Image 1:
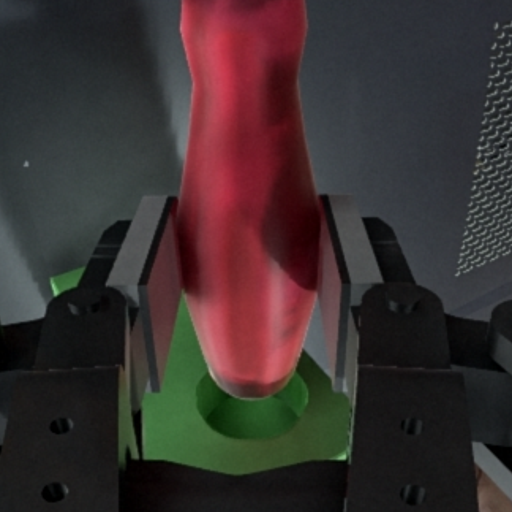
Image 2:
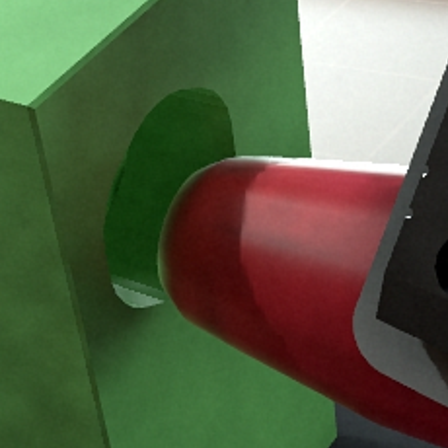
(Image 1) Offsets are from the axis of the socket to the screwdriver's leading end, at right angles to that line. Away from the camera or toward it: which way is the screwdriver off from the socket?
away
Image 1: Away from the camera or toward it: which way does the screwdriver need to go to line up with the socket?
toward
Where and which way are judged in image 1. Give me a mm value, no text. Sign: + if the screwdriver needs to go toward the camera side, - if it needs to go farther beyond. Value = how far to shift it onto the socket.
3.3
